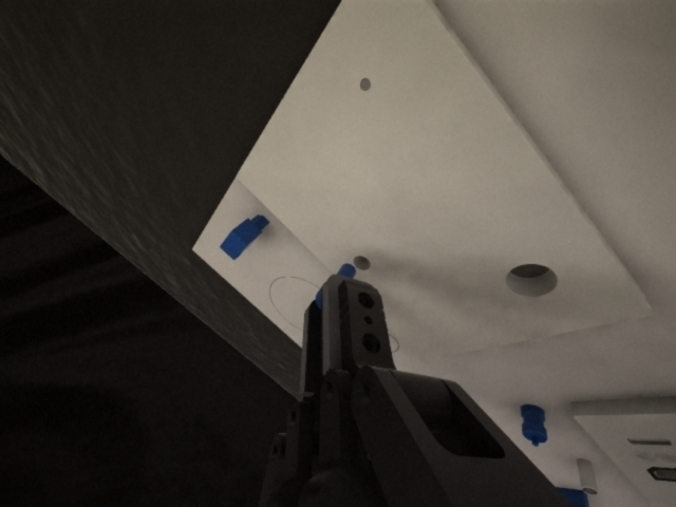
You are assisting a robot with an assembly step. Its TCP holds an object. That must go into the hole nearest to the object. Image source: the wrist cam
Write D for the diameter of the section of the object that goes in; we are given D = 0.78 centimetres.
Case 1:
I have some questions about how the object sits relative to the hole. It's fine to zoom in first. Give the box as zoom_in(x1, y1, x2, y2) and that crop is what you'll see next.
zoom_in(290, 190, 400, 300)
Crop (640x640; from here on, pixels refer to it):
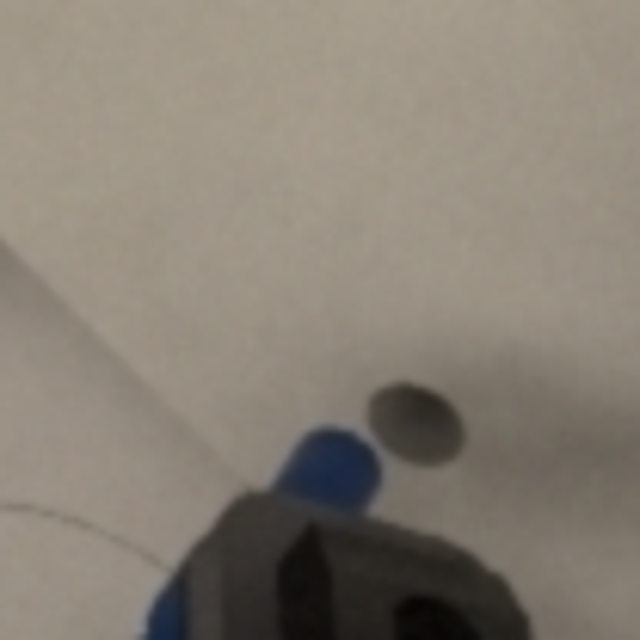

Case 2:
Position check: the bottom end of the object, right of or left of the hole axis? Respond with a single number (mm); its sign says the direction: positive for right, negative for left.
-4

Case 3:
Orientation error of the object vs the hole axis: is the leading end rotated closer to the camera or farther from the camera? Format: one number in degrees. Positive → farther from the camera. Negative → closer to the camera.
11

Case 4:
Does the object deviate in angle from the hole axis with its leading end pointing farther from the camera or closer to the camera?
farther

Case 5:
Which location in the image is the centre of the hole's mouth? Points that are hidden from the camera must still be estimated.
[414, 427]

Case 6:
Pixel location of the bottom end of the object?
[338, 465]

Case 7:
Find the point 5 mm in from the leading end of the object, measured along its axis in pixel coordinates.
[320, 496]

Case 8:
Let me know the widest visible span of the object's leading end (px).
93

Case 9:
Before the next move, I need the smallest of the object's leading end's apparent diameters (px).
76

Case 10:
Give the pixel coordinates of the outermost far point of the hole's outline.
[396, 458]

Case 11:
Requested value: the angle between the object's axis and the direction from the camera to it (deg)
36

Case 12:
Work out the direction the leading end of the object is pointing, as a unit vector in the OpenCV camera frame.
[0.33, -0.45, 0.83]

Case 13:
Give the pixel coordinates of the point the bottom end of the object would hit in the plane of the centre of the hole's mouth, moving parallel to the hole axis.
[377, 400]

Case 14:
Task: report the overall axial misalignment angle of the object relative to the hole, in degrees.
11
